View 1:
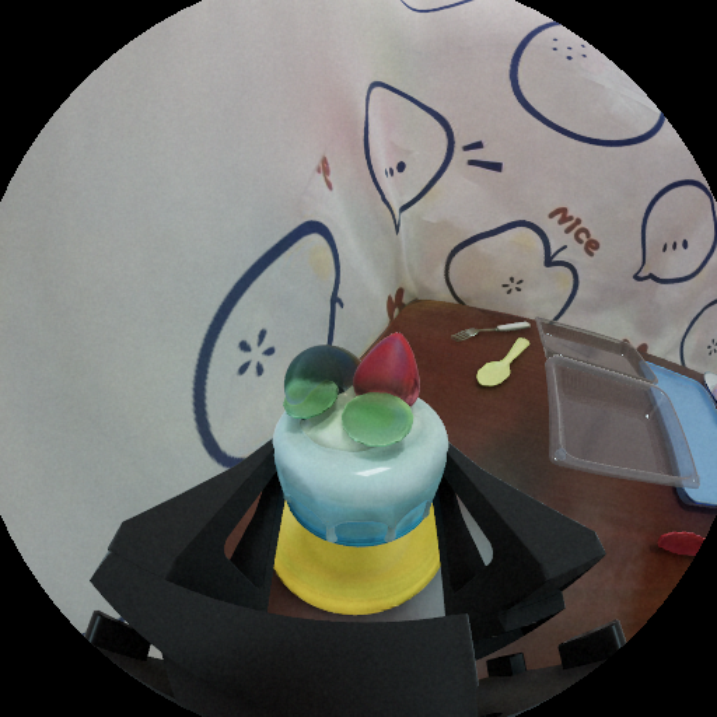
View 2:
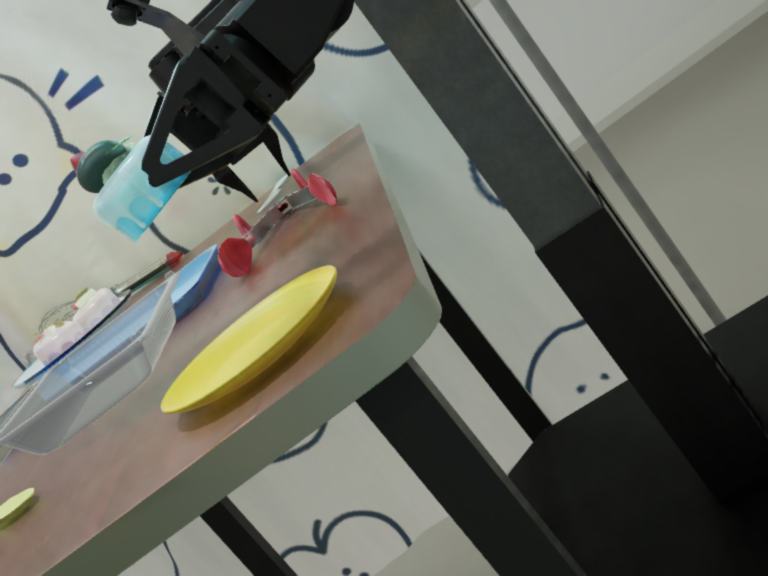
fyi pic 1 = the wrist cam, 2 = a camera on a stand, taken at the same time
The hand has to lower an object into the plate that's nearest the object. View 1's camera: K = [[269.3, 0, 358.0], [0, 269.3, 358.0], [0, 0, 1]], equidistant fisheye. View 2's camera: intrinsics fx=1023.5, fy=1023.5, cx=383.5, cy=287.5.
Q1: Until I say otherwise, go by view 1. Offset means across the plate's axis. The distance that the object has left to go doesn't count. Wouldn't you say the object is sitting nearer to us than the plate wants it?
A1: Yes

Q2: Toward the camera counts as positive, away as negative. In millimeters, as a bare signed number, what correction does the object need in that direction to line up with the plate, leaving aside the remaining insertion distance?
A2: -18.6

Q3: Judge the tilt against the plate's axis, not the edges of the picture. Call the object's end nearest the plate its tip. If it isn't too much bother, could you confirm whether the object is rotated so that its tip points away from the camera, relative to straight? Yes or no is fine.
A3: No

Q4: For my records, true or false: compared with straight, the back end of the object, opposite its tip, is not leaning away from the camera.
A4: False

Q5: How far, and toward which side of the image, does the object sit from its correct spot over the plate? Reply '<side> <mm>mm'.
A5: right 6.8mm

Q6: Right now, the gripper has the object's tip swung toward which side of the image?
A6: Left
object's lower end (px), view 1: (359, 482)
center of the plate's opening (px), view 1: (355, 523)
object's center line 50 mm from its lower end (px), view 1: (361, 384)
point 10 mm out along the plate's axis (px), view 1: (354, 519)
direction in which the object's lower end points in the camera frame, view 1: [-0.01, 0.92, 0.38]
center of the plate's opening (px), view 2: (248, 335)
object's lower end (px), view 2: (164, 203)
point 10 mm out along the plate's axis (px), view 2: (238, 324)
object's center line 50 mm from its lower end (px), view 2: (102, 156)
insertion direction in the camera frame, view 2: [0.60, 0.76, 0.24]
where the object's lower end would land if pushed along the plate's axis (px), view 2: (261, 319)
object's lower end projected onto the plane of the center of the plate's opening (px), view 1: (368, 543)

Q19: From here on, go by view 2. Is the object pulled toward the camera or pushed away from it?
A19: pushed

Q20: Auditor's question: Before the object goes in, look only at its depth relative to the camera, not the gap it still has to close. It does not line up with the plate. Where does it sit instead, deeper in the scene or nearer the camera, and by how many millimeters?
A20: Deeper in the scene, 14.1 mm
